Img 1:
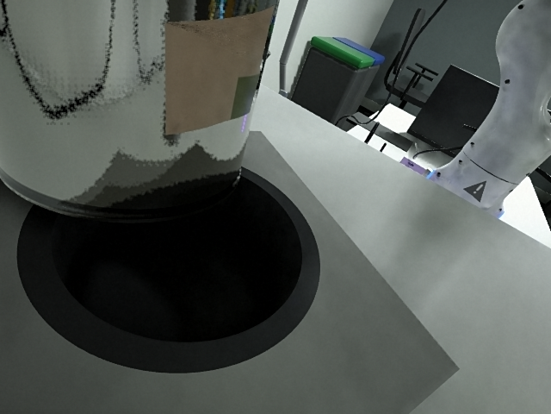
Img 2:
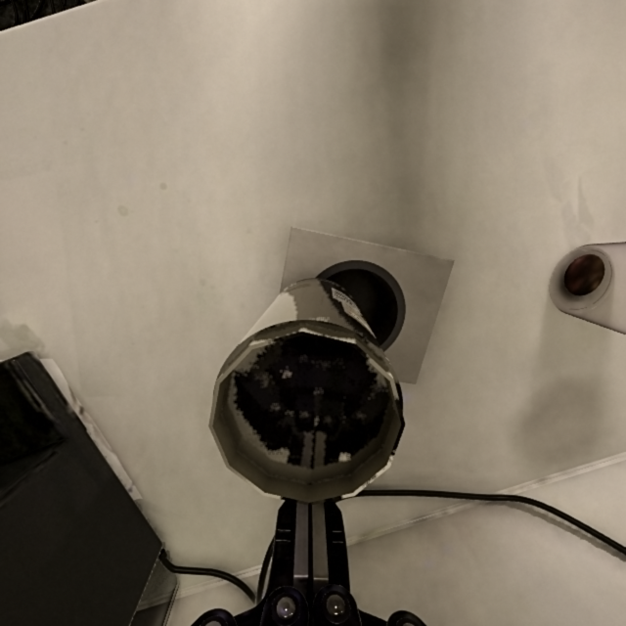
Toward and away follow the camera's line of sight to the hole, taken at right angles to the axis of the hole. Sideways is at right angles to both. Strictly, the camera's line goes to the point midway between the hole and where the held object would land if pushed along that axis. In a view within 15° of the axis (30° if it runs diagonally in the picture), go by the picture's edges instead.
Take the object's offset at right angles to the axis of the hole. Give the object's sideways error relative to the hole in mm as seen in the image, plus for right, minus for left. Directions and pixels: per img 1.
-21.1 mm
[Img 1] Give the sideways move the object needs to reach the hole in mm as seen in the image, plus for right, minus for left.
+21.1 mm
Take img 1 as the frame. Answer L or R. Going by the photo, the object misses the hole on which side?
L
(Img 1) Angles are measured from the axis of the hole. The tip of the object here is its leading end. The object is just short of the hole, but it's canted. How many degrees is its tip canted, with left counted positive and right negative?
-2°
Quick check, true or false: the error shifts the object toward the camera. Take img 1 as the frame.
False
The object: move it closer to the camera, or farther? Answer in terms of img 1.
Closer
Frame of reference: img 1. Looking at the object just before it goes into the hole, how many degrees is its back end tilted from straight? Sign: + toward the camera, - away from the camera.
-5°
